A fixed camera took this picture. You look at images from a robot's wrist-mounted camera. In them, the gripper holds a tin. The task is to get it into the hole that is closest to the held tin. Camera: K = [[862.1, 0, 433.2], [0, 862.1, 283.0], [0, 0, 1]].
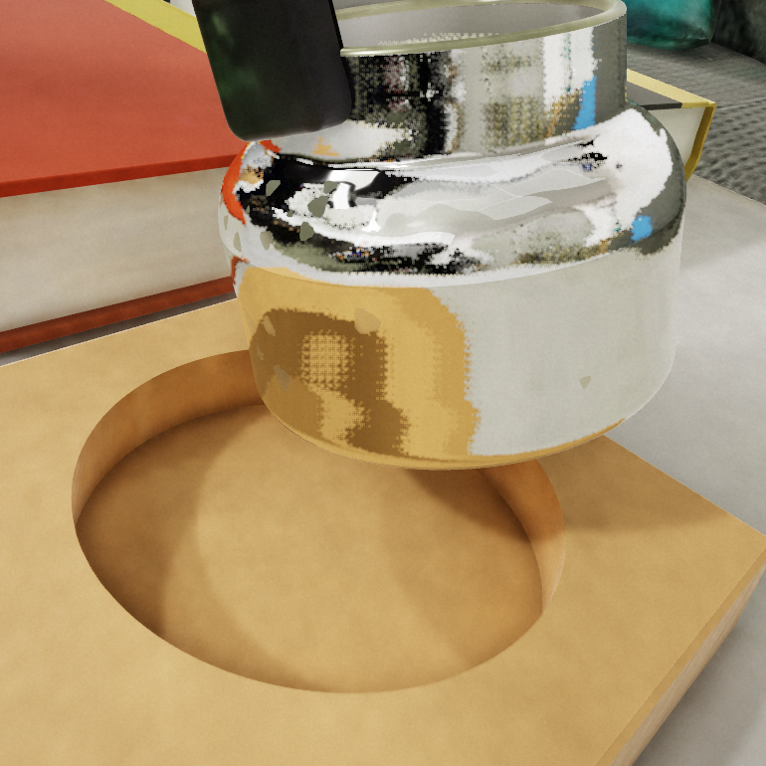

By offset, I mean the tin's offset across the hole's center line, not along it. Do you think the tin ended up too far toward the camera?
No
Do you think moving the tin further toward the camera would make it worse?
No
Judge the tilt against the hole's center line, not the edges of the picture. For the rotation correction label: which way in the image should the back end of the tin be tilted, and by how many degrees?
Right, 18°
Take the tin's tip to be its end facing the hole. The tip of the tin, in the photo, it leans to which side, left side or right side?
right
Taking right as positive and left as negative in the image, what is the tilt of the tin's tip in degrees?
18°
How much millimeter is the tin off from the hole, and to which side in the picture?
18 mm to the right
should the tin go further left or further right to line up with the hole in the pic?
further left
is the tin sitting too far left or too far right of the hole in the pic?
too far right
